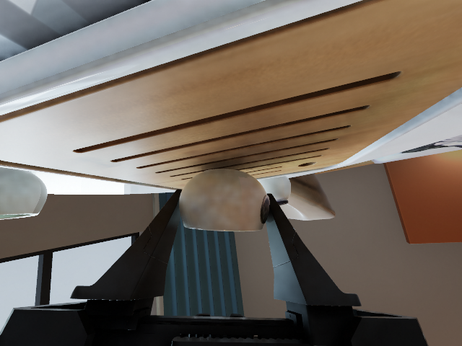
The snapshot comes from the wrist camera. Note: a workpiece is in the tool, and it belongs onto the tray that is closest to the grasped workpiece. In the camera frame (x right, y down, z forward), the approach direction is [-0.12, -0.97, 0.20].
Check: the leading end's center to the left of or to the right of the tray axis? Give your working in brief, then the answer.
Leading end at (225, 174), tray at (239, 161)
Gap along the axis ≈ 6.1 mm
Pushed straight on, it lands at (224, 167)
Its miss has a component of 15.1 px to the left
Scale that way ≈ 1.31 px/mm
Offset = 15.1 / 1.31 = 11.5 mm
Final answer: Left

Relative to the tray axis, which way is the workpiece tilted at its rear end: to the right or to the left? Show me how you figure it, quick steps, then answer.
Leading end at (225, 174)
30 mm back along its center line: (223, 213)
If it were straight, that would be at (230, 212)
The difference has a component of 6.4 px to the left
At about 1.32 px/mm, that's 6.4 / 1.32 = 4.8 mm
Its rear end leans asin(4.8 / 30) = 9° that way, so its leading end points to the right
Final answer: Left

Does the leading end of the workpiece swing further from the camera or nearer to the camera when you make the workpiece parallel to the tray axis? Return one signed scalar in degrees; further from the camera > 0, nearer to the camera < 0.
-1
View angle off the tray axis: 75°
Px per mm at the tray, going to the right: 1.4
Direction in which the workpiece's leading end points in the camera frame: [0.04, -0.98, 0.22]
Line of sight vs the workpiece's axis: 78°
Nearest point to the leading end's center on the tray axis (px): (240, 169)
